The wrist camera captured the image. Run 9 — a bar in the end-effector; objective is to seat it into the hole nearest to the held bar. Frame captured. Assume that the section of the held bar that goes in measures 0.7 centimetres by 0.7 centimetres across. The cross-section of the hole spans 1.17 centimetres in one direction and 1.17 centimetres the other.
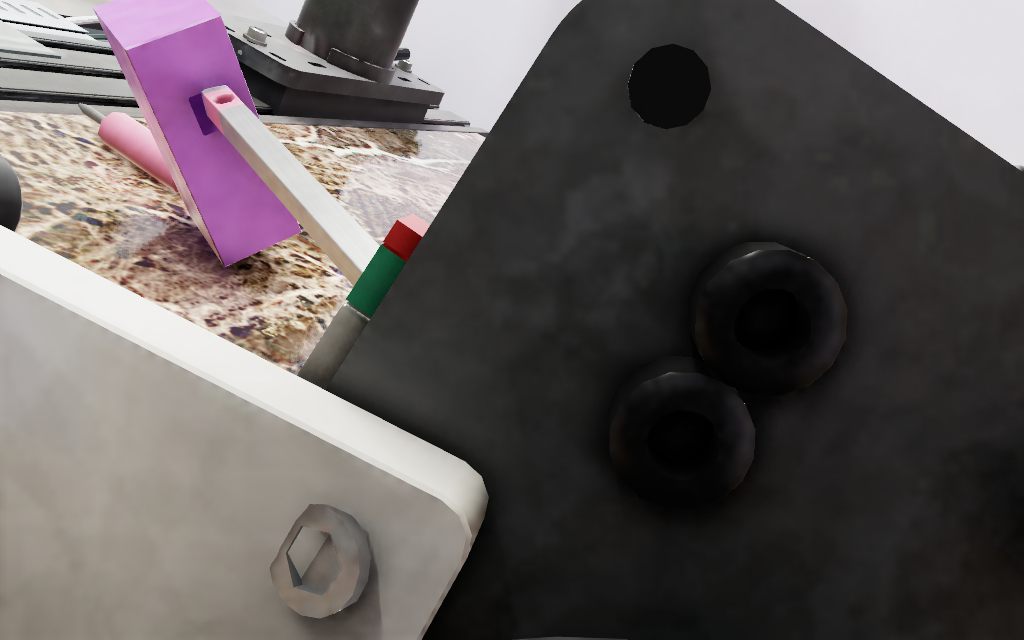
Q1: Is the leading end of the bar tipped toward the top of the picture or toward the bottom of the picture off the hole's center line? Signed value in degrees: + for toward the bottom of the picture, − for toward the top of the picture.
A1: 0
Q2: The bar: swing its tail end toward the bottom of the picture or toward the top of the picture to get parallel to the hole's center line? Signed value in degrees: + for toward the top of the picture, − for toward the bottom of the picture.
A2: 0
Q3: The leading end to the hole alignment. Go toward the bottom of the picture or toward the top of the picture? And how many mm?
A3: 5.1 mm down
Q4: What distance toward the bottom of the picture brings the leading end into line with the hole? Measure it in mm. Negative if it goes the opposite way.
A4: 5.1
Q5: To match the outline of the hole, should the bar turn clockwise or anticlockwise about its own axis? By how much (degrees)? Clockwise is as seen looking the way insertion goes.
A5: 7° anticlockwise
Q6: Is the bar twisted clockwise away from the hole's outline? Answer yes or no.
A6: Yes
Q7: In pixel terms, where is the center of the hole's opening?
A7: [216, 109]
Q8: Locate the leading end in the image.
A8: [209, 92]
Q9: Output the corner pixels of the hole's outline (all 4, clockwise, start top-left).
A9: [187, 98], [228, 82], [243, 120], [203, 136]
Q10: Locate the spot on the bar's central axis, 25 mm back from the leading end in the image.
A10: [241, 127]
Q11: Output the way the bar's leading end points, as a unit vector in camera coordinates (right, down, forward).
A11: [-0.54, -0.51, 0.67]
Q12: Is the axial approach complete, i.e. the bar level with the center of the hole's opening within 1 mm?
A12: Yes
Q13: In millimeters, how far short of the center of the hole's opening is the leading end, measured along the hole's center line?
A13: 0.4 mm
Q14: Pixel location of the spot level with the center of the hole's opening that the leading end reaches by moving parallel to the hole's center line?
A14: [209, 92]
